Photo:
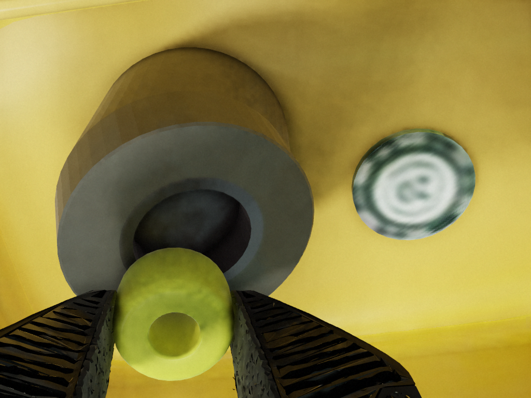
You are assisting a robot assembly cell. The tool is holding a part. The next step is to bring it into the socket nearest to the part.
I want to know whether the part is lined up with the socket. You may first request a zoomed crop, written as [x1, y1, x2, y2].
[30, 100, 320, 390]
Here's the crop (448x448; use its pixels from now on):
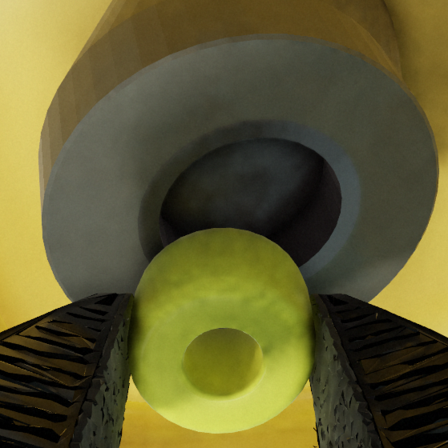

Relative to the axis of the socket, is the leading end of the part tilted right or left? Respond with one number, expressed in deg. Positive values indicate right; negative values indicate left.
7

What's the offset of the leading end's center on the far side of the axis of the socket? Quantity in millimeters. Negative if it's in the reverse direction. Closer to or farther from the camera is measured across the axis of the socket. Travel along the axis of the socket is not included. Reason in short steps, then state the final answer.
Leading end at (222, 296), socket at (252, 215)
Gap along the axis ≈ 5.6 mm
Pushed straight in, it lands at (216, 274)
Its miss has a component of 45.4 px away from the camera
Scale that way ≈ 4.58 px/mm
Offset = 45.4 / 4.58 = 9.9 mm
Answer: 9.9

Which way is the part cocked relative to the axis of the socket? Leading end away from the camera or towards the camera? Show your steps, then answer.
If it were straight, the part would be seen about 43° from end-on
It's seen about 30° from end-on
Its rear end leans 43 - 30 = 13° towards the camera, so its leading end points away from the camera
Answer: away
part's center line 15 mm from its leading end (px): (222, 348)
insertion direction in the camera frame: [-0.30, -0.55, 0.78]
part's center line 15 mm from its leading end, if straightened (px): (239, 362)
